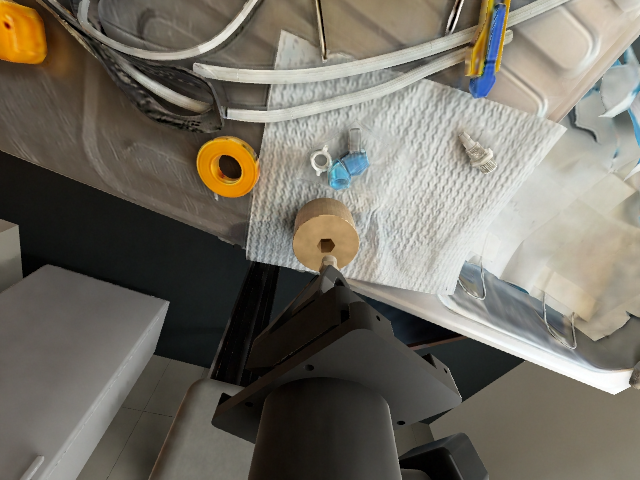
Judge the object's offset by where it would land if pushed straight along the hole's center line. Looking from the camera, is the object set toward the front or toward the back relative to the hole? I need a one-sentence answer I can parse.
It is set toward the back.
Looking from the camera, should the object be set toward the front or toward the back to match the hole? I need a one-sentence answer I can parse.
It should be set toward the front.
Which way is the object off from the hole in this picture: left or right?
right
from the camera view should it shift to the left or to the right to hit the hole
to the left
